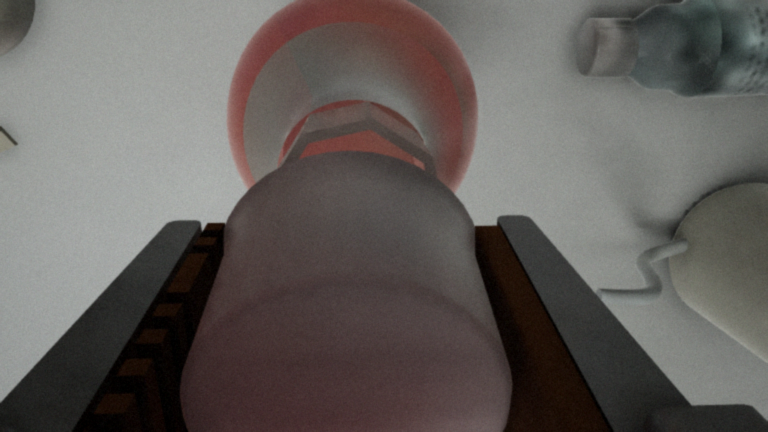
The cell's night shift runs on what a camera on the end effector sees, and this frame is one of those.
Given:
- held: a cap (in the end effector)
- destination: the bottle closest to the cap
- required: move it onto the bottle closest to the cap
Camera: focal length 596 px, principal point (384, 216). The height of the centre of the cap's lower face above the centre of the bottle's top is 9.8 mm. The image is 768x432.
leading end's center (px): (351, 271)
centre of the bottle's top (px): (356, 208)
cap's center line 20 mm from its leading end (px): (348, 396)
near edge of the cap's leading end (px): (345, 150)
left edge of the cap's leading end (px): (219, 274)
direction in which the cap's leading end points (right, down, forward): [-0.04, -0.49, 0.87]
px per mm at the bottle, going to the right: 7.5
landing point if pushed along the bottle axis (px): (350, 243)
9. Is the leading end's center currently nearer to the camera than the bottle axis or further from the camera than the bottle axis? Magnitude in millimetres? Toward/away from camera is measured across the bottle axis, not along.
further, 5.0 mm
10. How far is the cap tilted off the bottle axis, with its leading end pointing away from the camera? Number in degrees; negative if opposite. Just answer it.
-12
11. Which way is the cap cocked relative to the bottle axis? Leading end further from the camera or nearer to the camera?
nearer
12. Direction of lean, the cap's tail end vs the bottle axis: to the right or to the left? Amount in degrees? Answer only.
left, 1°
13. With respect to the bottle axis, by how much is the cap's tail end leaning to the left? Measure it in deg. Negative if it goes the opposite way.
1
